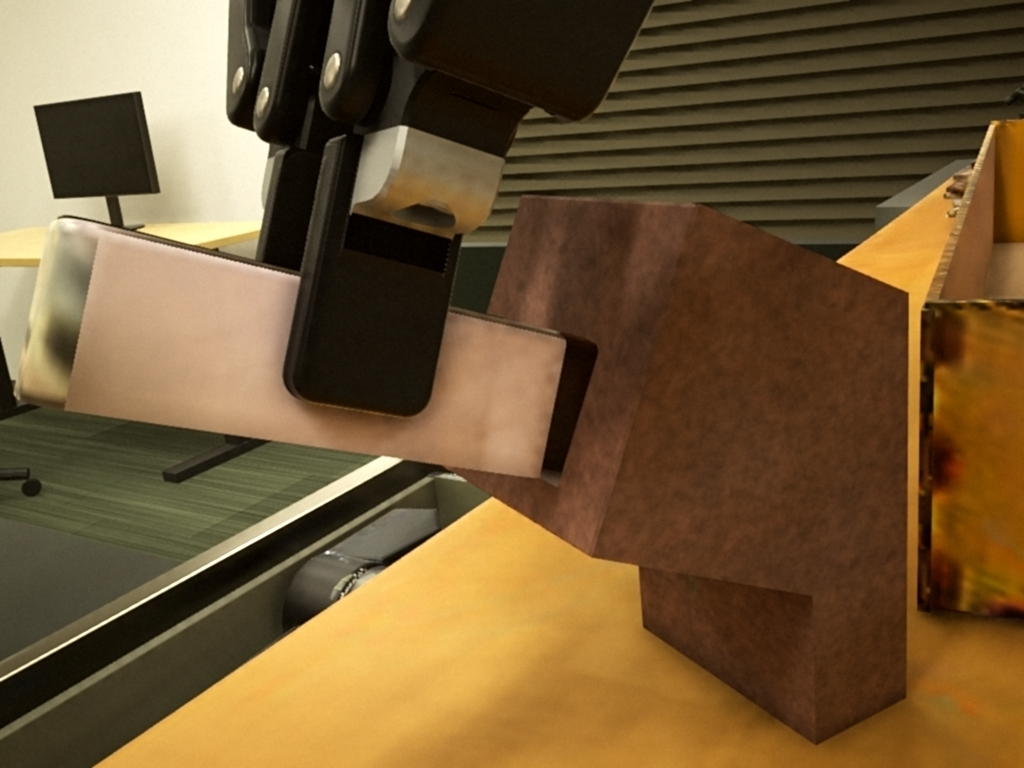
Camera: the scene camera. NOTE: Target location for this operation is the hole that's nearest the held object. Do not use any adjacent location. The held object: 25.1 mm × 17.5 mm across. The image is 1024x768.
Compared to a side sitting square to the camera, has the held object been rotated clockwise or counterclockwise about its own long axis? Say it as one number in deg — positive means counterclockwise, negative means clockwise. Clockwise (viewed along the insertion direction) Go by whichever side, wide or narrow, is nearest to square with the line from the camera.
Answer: -0.8
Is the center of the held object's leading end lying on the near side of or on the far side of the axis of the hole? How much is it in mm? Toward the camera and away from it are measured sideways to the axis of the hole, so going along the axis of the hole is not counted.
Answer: 2.1 mm to the near side
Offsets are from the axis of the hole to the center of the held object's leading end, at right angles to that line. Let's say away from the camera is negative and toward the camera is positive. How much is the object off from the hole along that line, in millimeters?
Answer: +2.1 mm
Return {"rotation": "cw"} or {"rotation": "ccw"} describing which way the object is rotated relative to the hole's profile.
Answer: {"rotation": "ccw"}
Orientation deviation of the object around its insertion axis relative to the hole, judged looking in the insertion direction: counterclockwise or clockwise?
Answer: counterclockwise
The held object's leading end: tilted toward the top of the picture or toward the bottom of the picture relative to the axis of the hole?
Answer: up
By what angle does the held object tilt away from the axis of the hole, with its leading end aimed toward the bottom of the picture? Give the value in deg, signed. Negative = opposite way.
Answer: -3.2
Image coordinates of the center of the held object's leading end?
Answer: [537, 402]
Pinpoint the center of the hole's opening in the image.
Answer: [552, 404]
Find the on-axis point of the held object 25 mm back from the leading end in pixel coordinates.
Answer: [409, 377]
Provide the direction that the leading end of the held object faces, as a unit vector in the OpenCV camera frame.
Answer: [0.84, 0.17, 0.51]
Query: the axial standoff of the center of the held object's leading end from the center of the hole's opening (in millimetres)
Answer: 4.4
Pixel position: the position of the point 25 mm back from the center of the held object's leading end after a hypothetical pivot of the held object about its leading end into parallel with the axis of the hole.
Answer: [411, 369]
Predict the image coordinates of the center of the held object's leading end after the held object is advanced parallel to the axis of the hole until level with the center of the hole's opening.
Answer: [558, 407]
